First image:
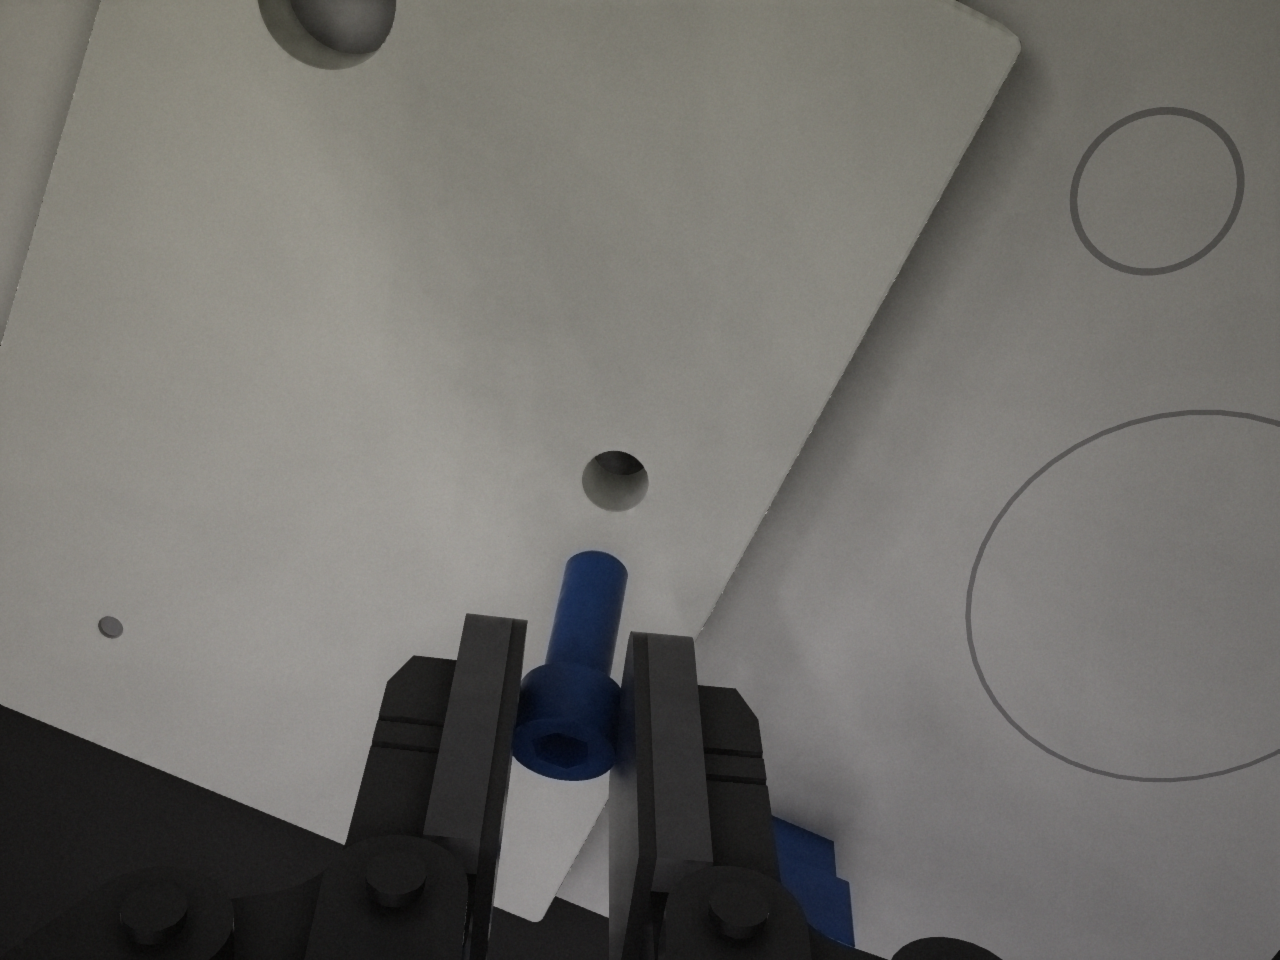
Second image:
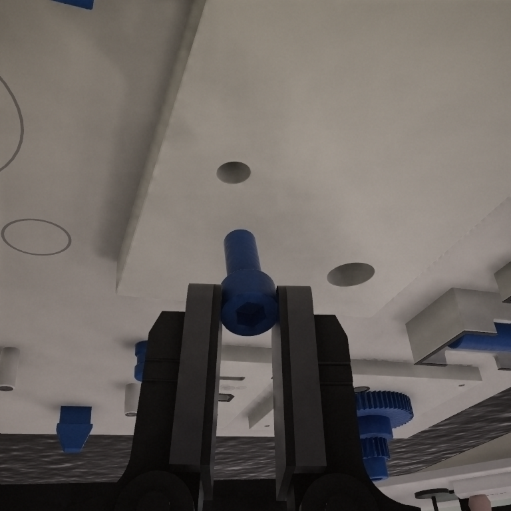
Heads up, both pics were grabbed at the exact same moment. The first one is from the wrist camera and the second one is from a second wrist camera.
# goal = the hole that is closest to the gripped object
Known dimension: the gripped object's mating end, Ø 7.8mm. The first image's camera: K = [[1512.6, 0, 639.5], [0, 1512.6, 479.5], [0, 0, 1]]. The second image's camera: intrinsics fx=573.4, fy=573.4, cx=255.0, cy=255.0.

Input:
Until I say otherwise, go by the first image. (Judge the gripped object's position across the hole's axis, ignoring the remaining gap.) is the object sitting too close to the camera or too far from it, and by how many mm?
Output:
too far from the camera, 1.7 mm
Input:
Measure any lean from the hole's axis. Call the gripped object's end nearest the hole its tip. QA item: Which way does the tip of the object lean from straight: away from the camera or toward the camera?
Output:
The tip leans 22° toward the camera.
